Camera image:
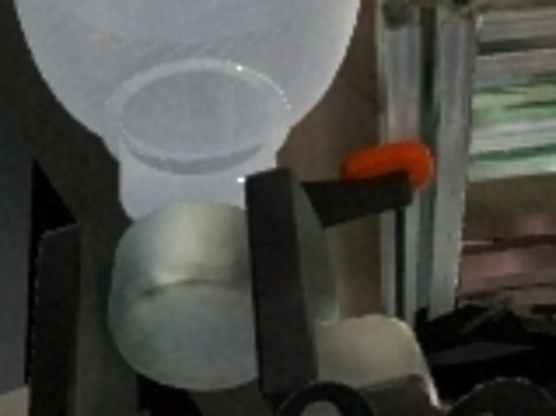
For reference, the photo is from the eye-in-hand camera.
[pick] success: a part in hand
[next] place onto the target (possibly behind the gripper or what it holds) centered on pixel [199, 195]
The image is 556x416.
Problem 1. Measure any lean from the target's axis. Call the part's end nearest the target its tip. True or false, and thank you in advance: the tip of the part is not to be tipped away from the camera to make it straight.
True

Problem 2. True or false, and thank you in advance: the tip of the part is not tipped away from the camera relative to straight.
False

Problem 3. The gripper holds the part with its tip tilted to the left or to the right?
The tip is tilted to the right.

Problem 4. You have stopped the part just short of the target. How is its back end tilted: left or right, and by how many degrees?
Left, 4°

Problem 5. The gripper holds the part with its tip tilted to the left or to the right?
The tip is tilted to the right.

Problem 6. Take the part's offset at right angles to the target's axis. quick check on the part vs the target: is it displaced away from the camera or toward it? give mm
away from the camera, 6 mm
